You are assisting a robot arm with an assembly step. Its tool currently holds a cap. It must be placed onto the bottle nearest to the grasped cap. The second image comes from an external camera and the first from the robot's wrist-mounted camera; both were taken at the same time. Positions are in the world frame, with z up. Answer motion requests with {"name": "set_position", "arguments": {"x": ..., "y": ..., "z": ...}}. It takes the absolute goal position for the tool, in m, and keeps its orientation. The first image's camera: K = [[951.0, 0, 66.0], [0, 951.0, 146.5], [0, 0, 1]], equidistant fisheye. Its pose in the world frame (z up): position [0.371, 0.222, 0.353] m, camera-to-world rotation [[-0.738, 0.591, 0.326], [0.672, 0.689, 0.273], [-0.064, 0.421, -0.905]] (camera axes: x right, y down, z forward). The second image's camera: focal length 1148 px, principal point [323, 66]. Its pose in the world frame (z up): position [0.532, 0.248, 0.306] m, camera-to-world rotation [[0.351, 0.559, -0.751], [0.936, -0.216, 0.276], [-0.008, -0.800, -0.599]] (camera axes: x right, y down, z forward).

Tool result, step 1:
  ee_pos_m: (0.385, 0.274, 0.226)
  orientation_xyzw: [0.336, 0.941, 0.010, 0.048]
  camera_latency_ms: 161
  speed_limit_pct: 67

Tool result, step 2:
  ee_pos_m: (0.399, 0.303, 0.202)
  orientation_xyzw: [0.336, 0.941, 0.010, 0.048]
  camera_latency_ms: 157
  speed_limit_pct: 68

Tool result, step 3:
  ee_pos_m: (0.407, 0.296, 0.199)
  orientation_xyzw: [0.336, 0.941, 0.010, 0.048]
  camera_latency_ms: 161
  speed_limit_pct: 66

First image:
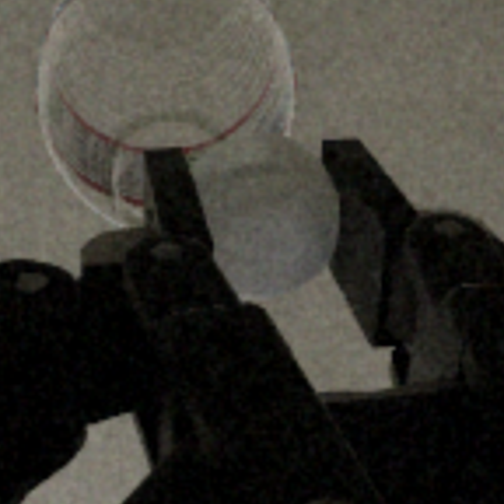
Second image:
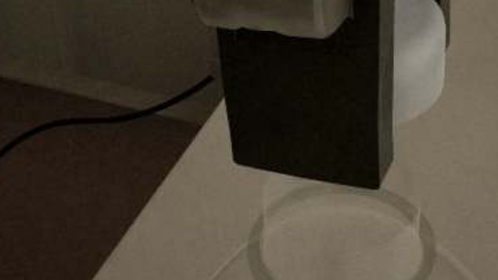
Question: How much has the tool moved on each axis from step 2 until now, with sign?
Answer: (0.008, -0.007, -0.003)
